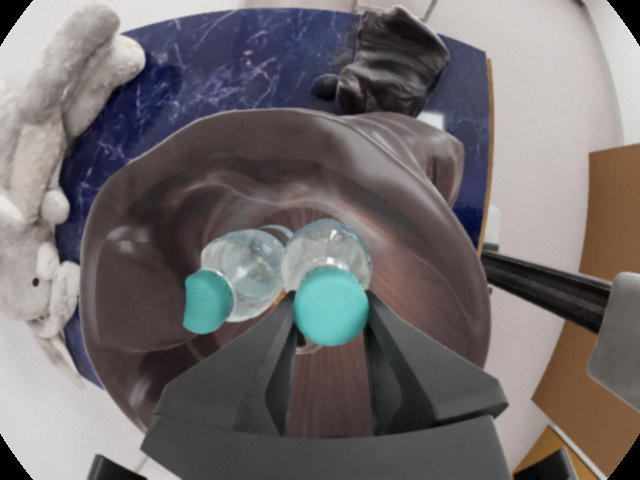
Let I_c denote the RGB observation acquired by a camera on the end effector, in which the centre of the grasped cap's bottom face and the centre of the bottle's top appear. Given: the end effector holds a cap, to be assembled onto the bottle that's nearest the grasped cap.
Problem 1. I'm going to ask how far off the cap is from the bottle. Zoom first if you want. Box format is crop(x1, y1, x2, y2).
crop(270, 230, 390, 350)
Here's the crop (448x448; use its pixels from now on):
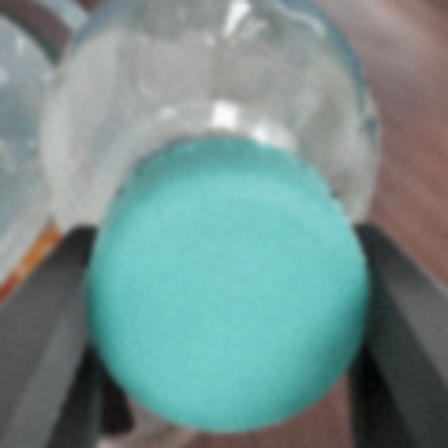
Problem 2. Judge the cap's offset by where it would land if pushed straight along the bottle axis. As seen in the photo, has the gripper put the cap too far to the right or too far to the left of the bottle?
It has put it too far to the right.
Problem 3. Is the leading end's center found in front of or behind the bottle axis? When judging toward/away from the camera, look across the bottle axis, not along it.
behind
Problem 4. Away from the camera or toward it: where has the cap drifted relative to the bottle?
Away from it
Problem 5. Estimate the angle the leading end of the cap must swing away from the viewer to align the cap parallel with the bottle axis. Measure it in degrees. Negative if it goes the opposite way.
-1
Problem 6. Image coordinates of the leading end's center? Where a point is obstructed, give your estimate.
(224, 263)
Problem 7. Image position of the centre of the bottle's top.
(206, 217)
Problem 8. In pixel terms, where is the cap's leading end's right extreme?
(354, 261)
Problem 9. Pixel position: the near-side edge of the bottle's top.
(206, 99)
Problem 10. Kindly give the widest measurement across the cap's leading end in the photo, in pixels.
259 px
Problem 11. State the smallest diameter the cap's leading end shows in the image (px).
243 px
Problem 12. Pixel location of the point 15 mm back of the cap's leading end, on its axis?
(228, 307)
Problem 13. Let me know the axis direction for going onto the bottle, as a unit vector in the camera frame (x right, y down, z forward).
[0.03, -0.10, 1.00]
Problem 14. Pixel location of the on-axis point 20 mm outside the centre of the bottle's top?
(205, 265)
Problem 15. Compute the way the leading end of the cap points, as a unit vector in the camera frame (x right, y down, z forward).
[0.01, -0.08, 1.00]
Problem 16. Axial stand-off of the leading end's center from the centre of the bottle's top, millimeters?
15.0 mm
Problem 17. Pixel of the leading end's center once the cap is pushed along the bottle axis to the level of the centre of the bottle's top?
(223, 228)
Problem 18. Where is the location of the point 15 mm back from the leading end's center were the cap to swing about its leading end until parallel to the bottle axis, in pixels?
(226, 309)
